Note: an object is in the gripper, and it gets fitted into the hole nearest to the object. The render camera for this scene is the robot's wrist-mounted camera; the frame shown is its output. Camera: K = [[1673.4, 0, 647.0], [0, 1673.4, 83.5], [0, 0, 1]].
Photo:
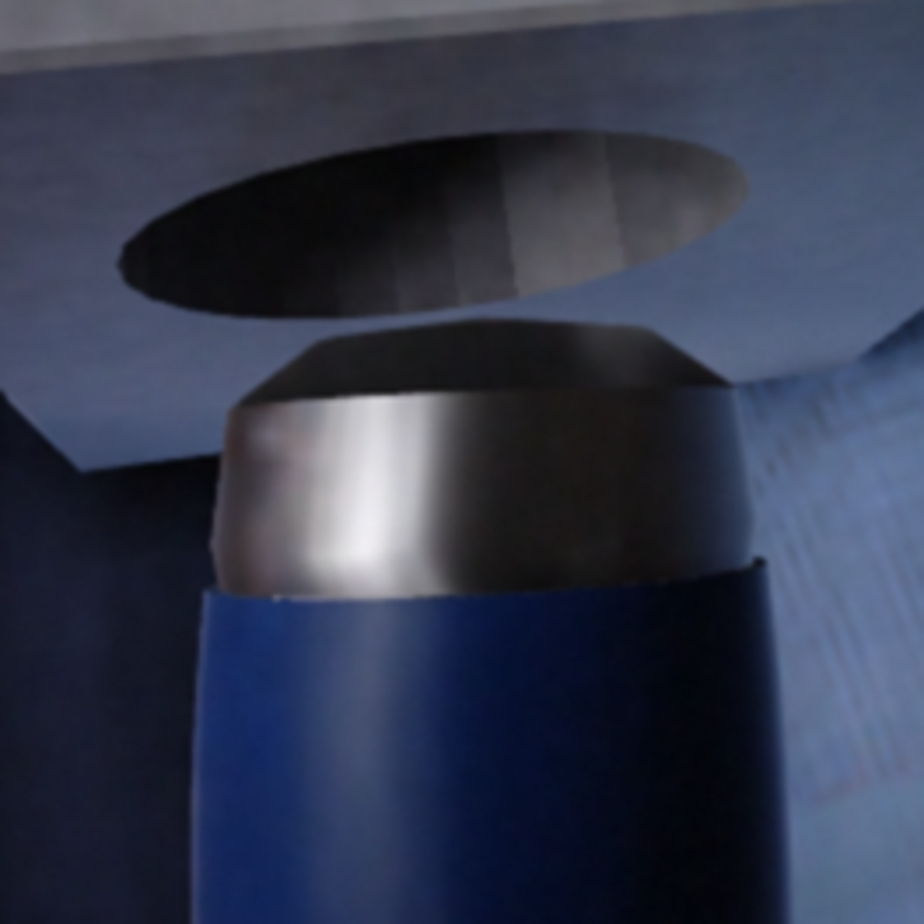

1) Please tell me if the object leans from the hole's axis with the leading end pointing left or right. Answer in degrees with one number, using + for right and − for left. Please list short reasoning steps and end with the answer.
Leading end at [485, 316]
20 mm back along its center line: [494, 751]
If it were straight, that would be at [542, 752]
The difference has a component of 47.9 px left
At about 22.17 px/mm, that's 47.9 / 22.17 = 2.2 mm
Its rear end leans asin(2.2 / 20) = 6° that way, so its leading end points right
Answer: 6

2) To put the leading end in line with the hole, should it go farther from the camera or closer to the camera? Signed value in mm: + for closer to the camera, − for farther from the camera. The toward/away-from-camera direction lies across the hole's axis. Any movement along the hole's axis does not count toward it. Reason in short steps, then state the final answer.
Leading end at [485, 316], hole at [443, 238]
Gap along the axis ≈ 4.6 mm
Pushed straight in, it lands at [473, 226]
Its miss has a component of 8.2 px closer to the camera
Scale that way ≈ 5.37 px/mm
Offset = 8.2 / 5.37 = 1.5 mm
Answer: -1.5

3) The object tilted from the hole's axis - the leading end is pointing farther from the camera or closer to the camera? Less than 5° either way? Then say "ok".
Closer

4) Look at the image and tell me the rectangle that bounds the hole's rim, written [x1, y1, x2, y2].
[116, 130, 749, 319]

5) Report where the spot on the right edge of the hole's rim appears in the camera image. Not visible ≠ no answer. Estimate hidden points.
[748, 196]

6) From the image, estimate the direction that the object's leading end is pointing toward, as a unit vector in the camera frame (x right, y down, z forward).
[-0.04, -0.98, 0.21]

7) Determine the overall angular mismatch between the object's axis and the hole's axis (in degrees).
10
